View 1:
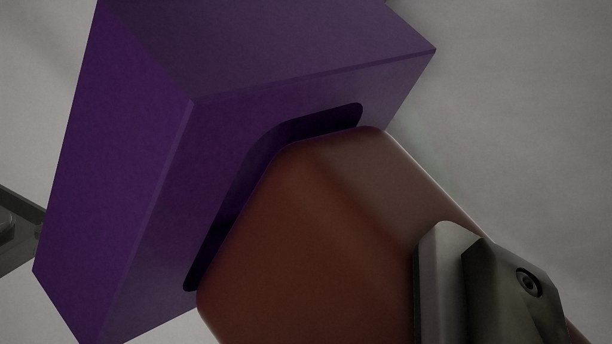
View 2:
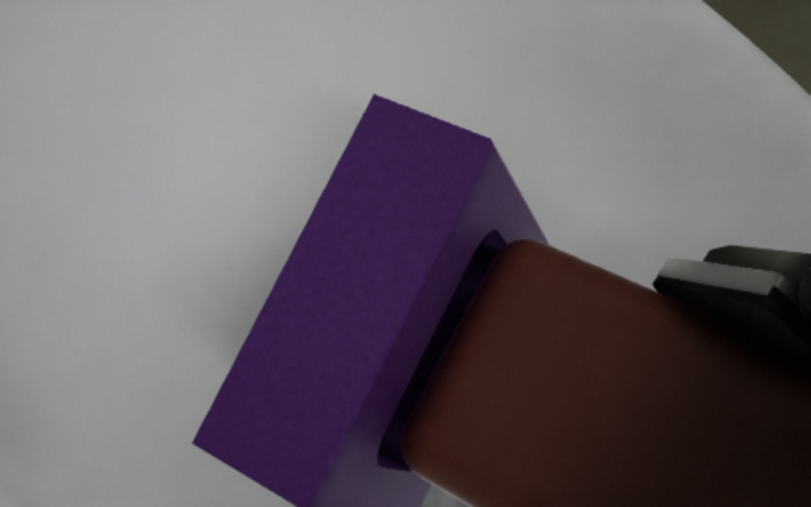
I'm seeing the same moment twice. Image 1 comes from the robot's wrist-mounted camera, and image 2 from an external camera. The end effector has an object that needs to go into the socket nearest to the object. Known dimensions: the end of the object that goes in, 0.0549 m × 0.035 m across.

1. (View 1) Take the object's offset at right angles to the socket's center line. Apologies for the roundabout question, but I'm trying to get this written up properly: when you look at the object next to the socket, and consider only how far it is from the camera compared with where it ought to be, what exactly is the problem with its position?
It's too close to the camera

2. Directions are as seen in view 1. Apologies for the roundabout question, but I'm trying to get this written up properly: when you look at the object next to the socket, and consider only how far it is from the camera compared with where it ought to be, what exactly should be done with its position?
Move it farther from the camera

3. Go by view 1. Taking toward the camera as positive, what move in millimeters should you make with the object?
-2.3 mm

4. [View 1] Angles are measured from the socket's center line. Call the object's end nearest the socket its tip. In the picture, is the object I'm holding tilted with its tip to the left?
No

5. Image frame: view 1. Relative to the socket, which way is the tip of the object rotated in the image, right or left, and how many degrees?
Right, 1.5 degrees

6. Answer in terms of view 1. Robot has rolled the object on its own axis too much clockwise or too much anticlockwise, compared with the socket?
clockwise
